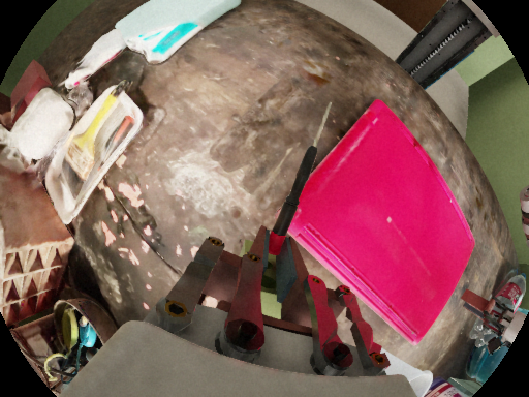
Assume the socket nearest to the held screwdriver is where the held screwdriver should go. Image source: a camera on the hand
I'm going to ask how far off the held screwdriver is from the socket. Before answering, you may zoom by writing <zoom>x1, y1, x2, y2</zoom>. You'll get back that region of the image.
<zoom>230, 170, 340, 280</zoom>
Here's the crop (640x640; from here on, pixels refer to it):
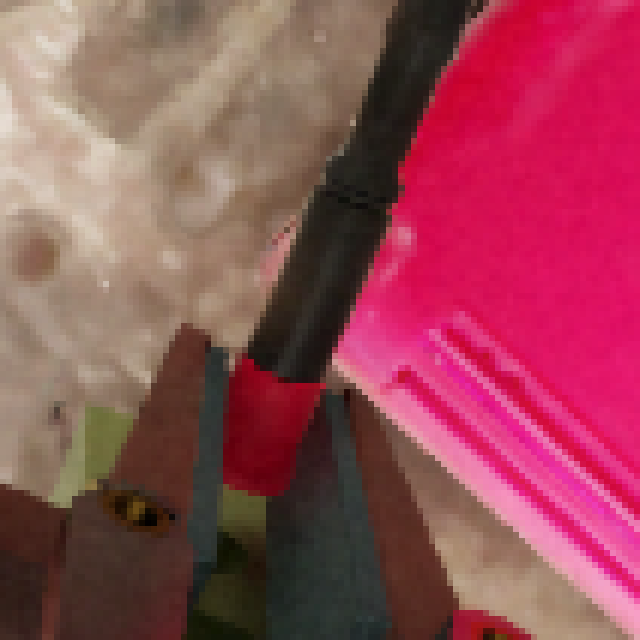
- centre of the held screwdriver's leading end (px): (237, 470)
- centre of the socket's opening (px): (193, 542)
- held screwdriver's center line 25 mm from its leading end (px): (311, 302)
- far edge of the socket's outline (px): (203, 520)
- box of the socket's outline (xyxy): [137, 511, 248, 574]
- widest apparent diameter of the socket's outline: 118 px
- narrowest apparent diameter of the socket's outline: 49 px
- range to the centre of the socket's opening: 15.6 cm
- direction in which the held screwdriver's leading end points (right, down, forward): [-0.37, 0.92, 0.12]
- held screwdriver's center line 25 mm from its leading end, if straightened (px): (307, 301)
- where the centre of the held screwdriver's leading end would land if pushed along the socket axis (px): (208, 538)
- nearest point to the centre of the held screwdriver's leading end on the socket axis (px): (222, 473)
